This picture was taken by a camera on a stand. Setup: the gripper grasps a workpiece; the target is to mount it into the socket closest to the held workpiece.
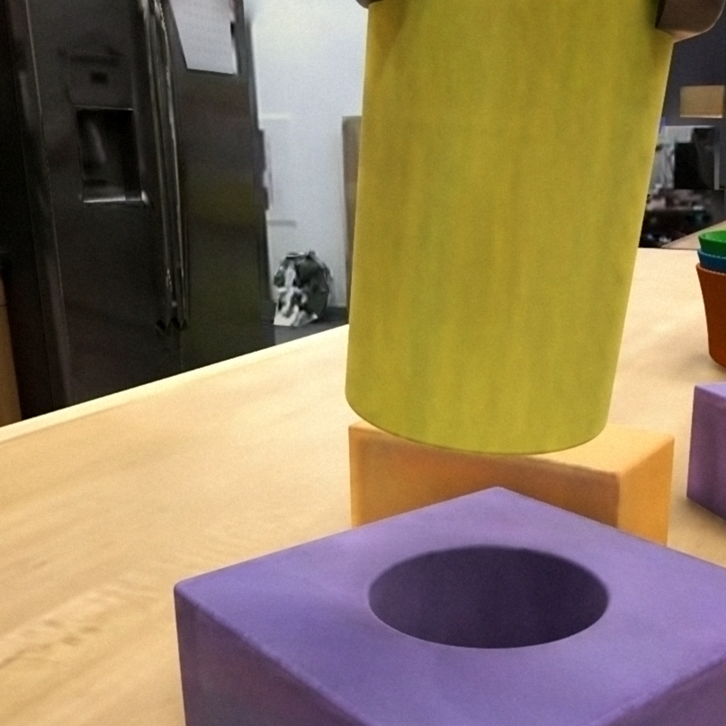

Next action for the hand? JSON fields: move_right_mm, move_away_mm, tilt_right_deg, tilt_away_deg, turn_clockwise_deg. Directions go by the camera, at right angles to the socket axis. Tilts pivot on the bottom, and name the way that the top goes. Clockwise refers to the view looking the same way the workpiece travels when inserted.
{"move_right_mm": 2.2, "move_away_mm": 6.8, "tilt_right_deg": -6, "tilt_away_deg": 5, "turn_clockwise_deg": 0}

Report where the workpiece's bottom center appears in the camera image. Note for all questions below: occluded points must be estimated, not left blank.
[475, 405]

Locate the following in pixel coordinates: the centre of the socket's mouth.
[487, 590]

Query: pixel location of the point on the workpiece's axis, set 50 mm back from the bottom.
[519, 33]

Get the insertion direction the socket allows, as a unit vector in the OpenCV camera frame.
[0.00, 0.95, 0.31]

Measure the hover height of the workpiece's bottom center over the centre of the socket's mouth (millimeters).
32.9 mm

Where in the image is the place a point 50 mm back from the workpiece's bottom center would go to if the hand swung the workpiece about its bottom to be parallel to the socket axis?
[479, 33]
